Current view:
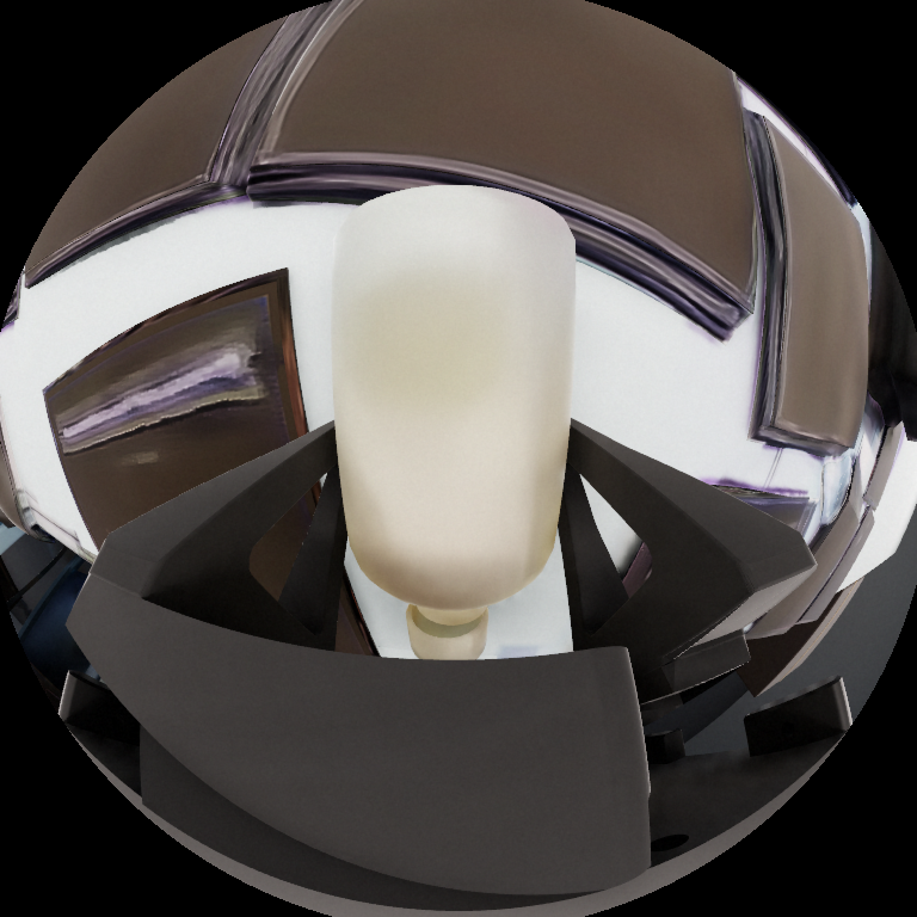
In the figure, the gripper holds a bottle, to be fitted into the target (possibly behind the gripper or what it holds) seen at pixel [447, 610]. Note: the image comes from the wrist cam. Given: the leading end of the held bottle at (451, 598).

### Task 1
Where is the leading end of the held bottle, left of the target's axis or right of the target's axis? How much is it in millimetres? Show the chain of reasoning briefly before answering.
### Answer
Leading end at (451, 598), target at (447, 610)
Gap along the axis ≈ 6.0 mm
Pushed straight in, it lands at (452, 610)
Its miss has a component of 4.8 px right
Scale that way ≈ 2.74 px/mm
Offset = 4.8 / 2.74 = 1.8 mm
Answer: right, 1.8 mm
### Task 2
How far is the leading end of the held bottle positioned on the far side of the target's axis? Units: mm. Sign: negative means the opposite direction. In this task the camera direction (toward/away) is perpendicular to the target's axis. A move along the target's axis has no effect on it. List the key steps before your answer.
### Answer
Leading end at (451, 598), target at (447, 610)
Gap along the axis ≈ 6.0 mm
Pushed straight in, it lands at (452, 610)
Its miss has a component of 0.3 px away from the camera
Scale that way ≈ 1.94 px/mm
Offset = 0.3 / 1.94 = 0.2 mm
Answer: 0.2
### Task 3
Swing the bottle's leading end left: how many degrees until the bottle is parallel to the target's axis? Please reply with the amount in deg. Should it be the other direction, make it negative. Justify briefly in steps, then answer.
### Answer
Leading end at (451, 598)
50 mm back along its center line: (452, 468)
If it were straight, that would be at (450, 469)
The difference has a component of 2.3 px right
At about 3.58 px/mm, that's 2.3 / 3.58 = 0.6 mm
Its back end leans asin(0.6 / 50) = 1° that way, so its leading end points left
Answer: -1
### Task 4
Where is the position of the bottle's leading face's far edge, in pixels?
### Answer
(451, 575)
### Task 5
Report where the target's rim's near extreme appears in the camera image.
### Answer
(447, 638)
